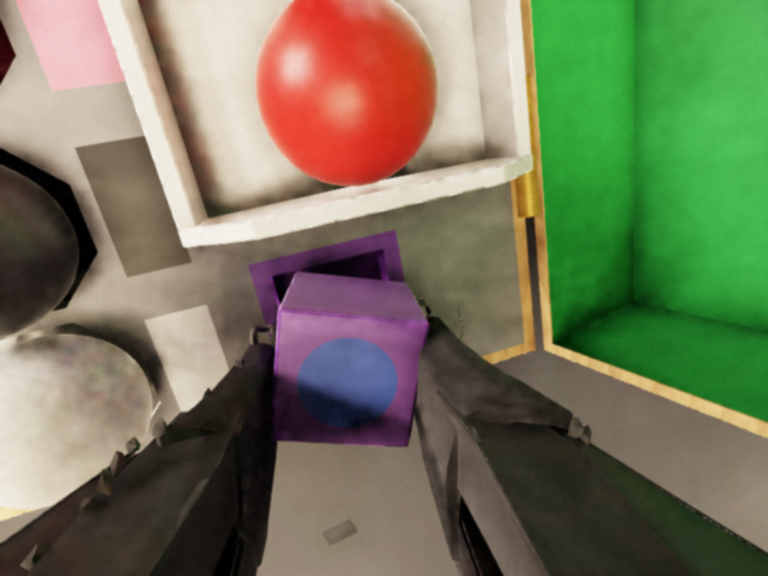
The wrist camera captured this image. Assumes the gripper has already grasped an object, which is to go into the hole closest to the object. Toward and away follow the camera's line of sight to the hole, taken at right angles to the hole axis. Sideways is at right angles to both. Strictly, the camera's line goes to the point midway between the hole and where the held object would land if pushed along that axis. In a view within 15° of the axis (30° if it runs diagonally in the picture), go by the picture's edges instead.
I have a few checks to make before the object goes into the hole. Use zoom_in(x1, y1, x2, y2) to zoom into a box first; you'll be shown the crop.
zoom_in(200, 160, 470, 430)
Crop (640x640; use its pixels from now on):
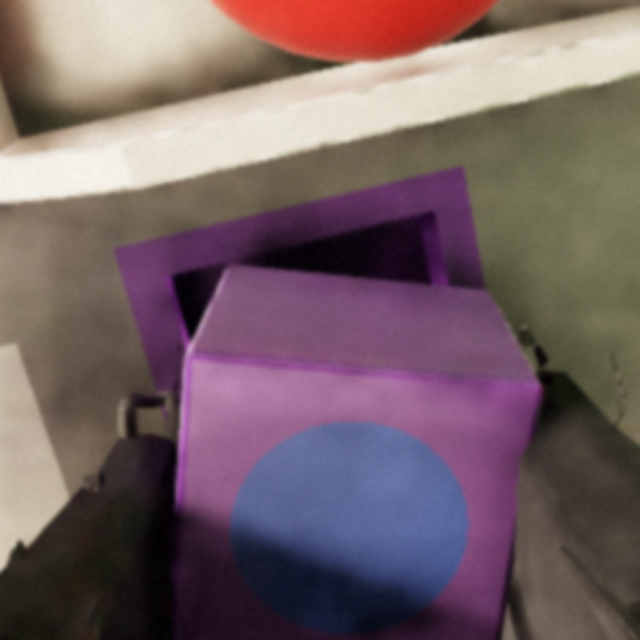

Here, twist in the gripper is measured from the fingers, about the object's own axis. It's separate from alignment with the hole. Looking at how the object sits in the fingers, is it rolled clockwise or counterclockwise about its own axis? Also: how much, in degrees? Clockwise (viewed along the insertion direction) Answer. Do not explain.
9.2 degrees clockwise

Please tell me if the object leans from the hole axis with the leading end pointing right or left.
Right

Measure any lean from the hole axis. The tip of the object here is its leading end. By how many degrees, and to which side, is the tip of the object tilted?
9.1° to the right

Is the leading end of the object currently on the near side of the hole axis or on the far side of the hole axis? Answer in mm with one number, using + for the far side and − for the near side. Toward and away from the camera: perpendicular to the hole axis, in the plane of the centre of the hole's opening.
-0.5

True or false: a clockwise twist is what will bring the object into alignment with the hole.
False

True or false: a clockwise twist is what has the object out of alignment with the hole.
True

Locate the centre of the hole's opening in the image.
(332, 369)

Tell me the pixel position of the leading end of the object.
(348, 400)

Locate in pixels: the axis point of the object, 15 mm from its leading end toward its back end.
(349, 480)

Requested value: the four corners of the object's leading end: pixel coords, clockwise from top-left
(226, 262), (494, 289), (458, 525), (208, 507)

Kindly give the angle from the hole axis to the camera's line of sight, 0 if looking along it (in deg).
20.8

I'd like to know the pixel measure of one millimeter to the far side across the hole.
9.9

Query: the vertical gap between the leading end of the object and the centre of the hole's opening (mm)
9.6

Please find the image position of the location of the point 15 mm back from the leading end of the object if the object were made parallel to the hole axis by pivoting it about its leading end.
(384, 474)

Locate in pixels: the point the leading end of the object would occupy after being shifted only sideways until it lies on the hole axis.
(350, 405)
